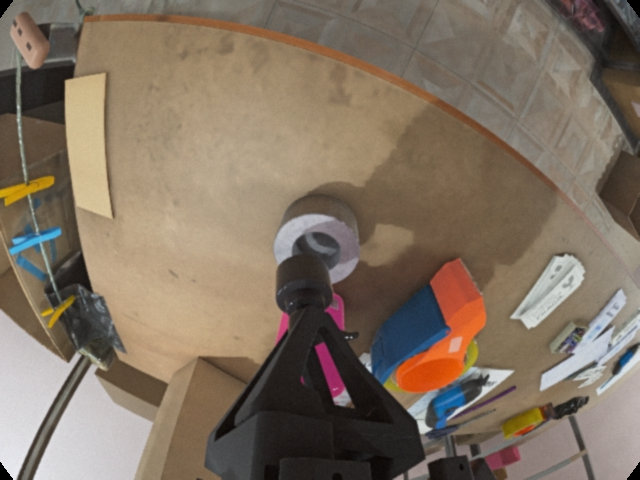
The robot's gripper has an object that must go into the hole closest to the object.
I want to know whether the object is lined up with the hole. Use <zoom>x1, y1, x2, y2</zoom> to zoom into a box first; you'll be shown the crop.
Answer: <zoom>240, 200, 350, 310</zoom>
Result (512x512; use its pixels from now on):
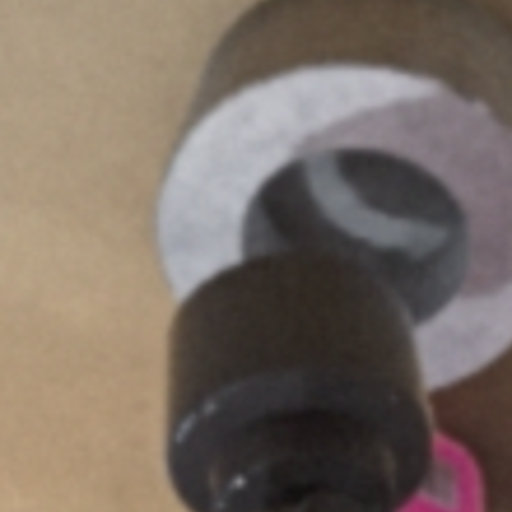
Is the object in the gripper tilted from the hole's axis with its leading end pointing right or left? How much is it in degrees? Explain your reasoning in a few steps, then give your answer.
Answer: Leading end at [290, 349]
20 mm back along its center line: [300, 455]
If it were straight, that would be at [274, 447]
The difference has a component of 27.0 px right
At about 7.76 px/mm, that's 27.0 / 7.76 = 3.5 mm
Its back end leans asin(3.5 / 20) = 10° that way, so its leading end points left
=> Left, 10°
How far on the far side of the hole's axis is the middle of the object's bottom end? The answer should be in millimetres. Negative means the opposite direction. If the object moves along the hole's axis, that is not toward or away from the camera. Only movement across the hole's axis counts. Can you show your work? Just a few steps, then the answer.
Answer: Leading end at [290, 349], hole at [354, 248]
Gap along the axis ≈ 24.0 mm
Pushed straight in, it lands at [306, 252]
Its miss has a component of 11.2 px farther from the camera
Scale that way ≈ 5.24 px/mm
Offset = 11.2 / 5.24 = 2.1 mm
=> 2.1
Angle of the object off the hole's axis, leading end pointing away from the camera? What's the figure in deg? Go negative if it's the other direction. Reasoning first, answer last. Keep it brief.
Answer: If it were straight, the object would be seen about 40° from end-on
It's seen about 44° from end-on
Its back end leans 44 - 40 = 4° farther from the camera, so its leading end points closer to the camera
=> -4
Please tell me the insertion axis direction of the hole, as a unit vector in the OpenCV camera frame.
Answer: [0.05, -0.52, 0.85]
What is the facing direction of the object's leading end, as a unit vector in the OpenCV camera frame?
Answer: [-0.11, -0.59, 0.80]
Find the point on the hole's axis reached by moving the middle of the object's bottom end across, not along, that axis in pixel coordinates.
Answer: [343, 345]
